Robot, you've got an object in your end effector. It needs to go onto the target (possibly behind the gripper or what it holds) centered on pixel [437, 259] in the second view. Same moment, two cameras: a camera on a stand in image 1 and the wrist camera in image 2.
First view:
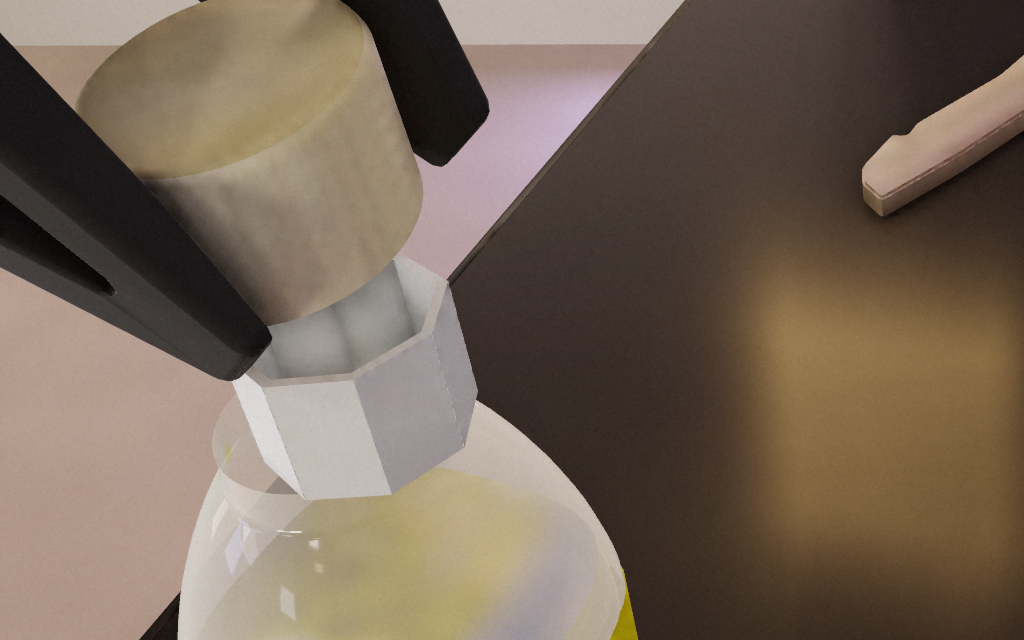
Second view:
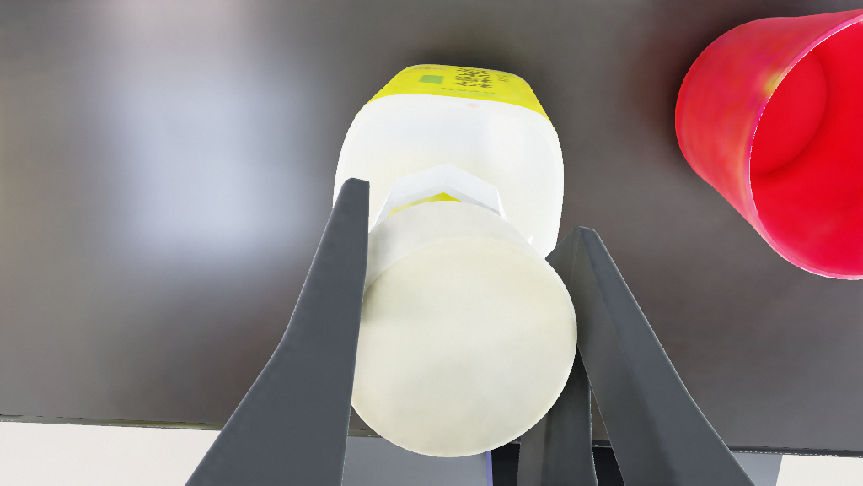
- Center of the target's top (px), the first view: (336, 315)
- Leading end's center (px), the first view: (282, 221)
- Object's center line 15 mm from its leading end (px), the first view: (234, 118)
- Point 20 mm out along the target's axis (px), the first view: (287, 171)
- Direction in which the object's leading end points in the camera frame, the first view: [0.22, 0.68, 0.70]
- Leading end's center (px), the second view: (441, 300)
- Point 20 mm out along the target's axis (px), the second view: (431, 304)
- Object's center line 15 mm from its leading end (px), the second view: (456, 337)
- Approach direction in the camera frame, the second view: [0.05, -0.33, 0.94]
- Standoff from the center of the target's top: 14.1 mm
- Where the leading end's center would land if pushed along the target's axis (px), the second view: (444, 269)
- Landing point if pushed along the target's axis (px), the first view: (317, 319)
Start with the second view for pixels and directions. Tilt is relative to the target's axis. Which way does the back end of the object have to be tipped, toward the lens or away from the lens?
Away from the lens
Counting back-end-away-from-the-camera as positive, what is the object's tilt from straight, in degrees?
-5 degrees
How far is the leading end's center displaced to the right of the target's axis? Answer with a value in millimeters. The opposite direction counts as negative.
1.4
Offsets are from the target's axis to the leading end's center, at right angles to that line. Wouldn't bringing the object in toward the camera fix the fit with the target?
Yes
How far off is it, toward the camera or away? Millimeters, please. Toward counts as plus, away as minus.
-1.8 mm
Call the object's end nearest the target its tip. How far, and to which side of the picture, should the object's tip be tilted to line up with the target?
10° to the right
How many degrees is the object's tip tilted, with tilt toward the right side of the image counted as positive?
-10°
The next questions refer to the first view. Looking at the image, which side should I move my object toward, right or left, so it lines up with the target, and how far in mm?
Right, 2.3 mm
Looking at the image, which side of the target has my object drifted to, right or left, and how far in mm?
Left, 2.3 mm
